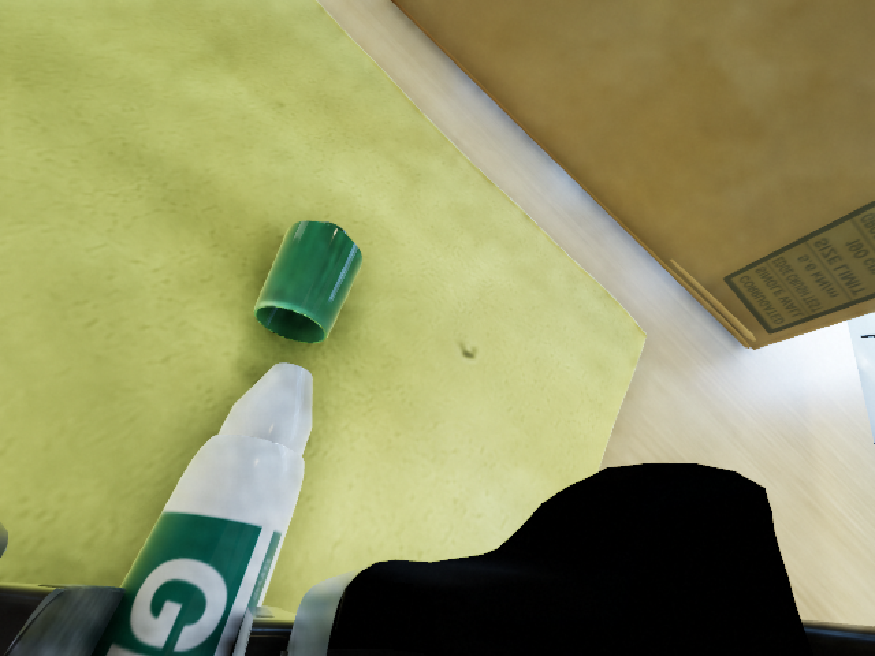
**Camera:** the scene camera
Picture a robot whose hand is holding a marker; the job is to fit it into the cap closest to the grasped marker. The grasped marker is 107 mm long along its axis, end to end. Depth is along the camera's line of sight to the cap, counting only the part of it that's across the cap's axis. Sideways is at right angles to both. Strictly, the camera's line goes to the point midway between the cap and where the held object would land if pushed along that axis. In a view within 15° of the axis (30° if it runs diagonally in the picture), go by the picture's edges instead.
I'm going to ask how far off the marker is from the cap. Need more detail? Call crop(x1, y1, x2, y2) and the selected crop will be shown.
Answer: crop(90, 236, 510, 656)
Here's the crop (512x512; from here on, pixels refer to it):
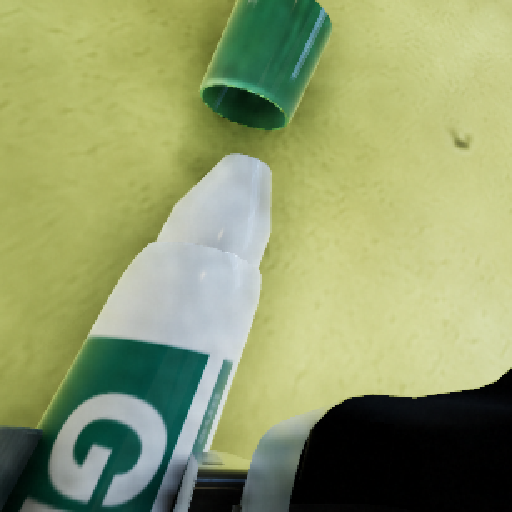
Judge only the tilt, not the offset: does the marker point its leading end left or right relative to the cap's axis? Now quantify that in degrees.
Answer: 1° right
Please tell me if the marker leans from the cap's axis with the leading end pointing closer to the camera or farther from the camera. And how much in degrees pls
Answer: 10° farther
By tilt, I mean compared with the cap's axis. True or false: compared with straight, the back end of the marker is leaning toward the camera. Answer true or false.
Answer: true
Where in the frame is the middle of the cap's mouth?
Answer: [245, 109]
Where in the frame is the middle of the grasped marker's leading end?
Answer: [247, 167]
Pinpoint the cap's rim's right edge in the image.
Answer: [285, 123]
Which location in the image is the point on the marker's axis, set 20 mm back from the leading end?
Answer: [193, 289]
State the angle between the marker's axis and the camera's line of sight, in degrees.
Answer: 63
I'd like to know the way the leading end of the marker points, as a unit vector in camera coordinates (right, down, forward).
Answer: [0.10, -0.76, 0.64]
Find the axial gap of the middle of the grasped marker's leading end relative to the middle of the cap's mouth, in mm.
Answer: 10.0
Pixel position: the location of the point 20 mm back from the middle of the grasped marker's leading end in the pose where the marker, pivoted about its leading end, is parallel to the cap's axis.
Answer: [195, 293]
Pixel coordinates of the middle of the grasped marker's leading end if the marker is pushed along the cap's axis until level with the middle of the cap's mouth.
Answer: [268, 117]
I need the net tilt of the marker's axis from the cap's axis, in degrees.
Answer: 10
